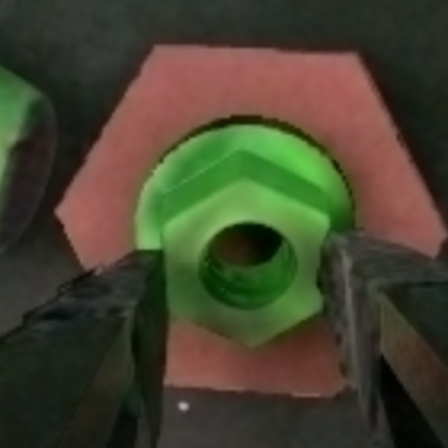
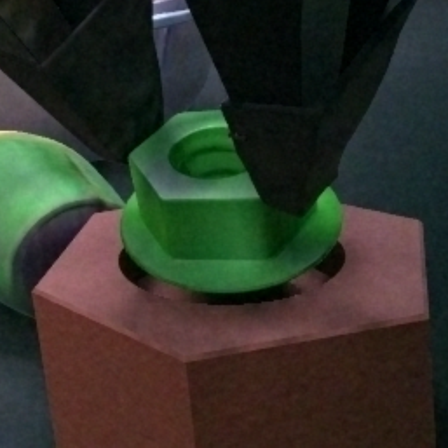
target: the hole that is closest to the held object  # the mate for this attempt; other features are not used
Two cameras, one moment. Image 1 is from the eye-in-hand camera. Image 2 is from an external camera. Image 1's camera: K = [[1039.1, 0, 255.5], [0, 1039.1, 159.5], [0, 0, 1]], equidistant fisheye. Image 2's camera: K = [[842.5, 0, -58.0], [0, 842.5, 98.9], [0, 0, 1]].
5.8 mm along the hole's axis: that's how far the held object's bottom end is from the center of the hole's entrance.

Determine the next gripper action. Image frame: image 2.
Swing the held object's back end 2 deg right and 17 deg away from the camera, pivoting on its leading end. Then push it straight in.
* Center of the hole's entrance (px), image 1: (246, 224)
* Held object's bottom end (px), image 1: (245, 228)
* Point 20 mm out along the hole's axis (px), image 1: (228, 244)
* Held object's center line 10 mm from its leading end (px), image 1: (246, 256)
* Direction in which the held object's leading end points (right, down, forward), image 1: [-0.04, -0.33, 0.94]
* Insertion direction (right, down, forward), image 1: [0.12, -0.08, 0.99]
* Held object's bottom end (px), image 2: (226, 219)
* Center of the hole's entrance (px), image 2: (226, 253)
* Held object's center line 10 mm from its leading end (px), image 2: (218, 168)
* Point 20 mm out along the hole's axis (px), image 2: (214, 133)
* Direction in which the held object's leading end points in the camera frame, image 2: [0.28, 0.84, 0.46]
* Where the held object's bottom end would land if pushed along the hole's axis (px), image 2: (230, 254)
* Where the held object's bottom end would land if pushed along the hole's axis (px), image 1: (249, 223)
